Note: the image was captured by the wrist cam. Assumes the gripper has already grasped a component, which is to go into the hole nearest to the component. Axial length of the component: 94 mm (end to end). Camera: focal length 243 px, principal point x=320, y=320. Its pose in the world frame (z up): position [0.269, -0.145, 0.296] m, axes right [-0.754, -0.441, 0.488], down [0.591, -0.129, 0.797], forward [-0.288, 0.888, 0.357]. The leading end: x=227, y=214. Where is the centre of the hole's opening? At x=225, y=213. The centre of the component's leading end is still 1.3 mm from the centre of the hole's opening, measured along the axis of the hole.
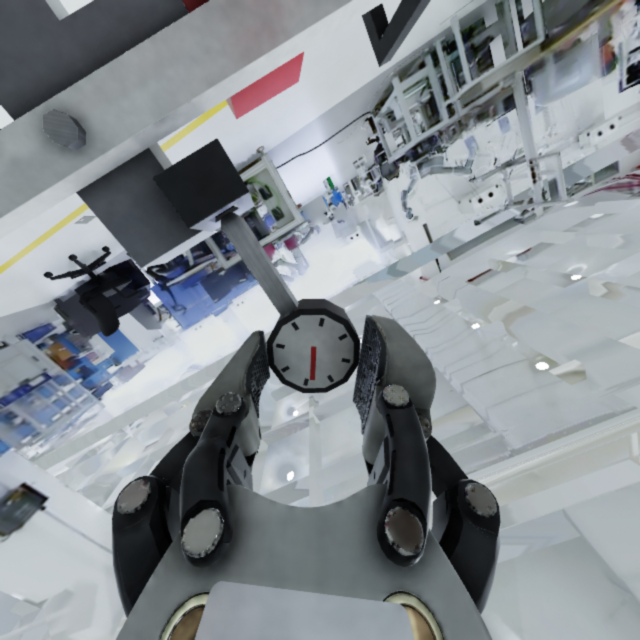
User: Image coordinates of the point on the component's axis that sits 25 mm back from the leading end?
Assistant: x=260, y=265
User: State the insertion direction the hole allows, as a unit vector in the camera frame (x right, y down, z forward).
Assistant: [-0.49, -0.80, -0.36]
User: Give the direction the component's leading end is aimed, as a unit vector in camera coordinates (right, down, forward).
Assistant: [-0.52, -0.81, -0.26]
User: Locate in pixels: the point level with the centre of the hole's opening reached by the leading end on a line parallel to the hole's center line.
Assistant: x=225, y=212
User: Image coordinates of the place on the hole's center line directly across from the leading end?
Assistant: x=227, y=216
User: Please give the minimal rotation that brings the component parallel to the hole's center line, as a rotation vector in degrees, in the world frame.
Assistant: [-6, -1, 0]
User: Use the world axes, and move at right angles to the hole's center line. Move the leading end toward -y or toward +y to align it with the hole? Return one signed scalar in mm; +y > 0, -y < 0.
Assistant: +4
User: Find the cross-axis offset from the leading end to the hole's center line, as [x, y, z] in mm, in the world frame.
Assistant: [-0.4, 3.7, 0.0]
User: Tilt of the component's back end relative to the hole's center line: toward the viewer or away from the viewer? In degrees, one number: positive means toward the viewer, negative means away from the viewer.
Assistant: +6
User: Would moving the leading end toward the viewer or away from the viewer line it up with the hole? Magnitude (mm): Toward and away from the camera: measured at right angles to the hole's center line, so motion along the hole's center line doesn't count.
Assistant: Hard to tell from this view: probably between 5 mm toward and 6 mm away. I'd look again from closer, or from another side.
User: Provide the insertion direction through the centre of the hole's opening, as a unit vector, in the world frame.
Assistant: [0.00, 0.00, -1.00]
